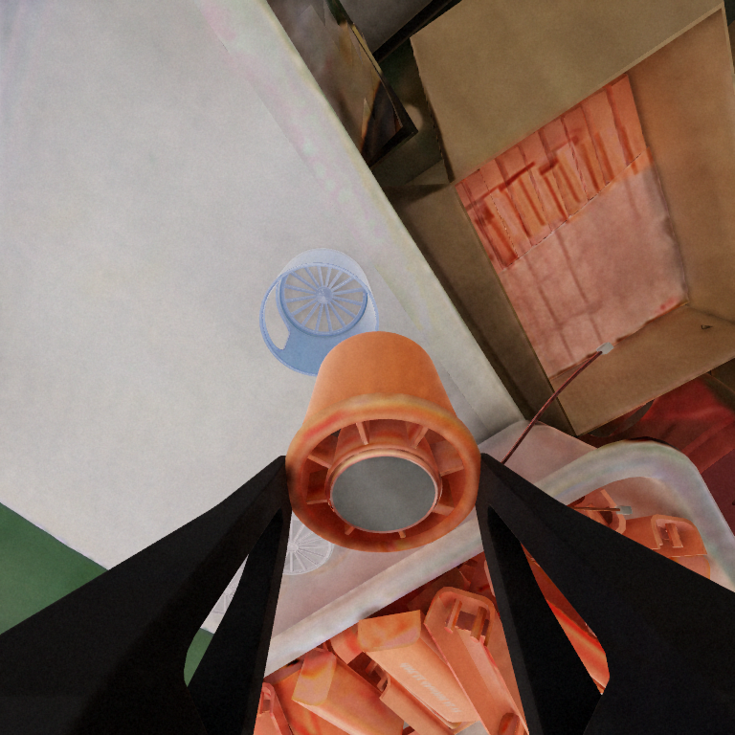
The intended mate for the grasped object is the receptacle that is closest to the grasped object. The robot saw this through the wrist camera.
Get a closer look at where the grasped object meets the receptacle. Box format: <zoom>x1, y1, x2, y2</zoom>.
<zoom>140, 210, 520, 590</zoom>
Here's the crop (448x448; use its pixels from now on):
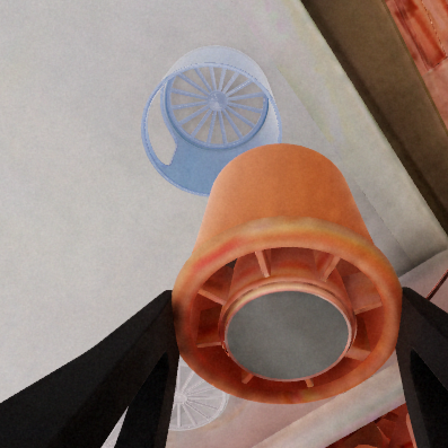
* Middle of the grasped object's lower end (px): (280, 208)
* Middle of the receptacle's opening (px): (212, 134)
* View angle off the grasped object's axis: 31°
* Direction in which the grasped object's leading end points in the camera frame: [-0.01, -0.47, 0.88]
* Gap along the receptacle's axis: 34.4 mm
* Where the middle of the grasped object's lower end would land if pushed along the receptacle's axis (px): (272, 169)
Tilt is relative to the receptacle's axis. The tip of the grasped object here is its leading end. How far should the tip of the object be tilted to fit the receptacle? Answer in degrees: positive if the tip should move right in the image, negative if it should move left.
-3°
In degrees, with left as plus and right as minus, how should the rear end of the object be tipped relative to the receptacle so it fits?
-3°
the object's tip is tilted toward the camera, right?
yes
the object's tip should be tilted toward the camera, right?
no
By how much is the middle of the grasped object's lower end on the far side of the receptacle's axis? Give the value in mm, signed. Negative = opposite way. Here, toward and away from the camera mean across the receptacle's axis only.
16.3
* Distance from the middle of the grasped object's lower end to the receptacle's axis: 29.0 mm
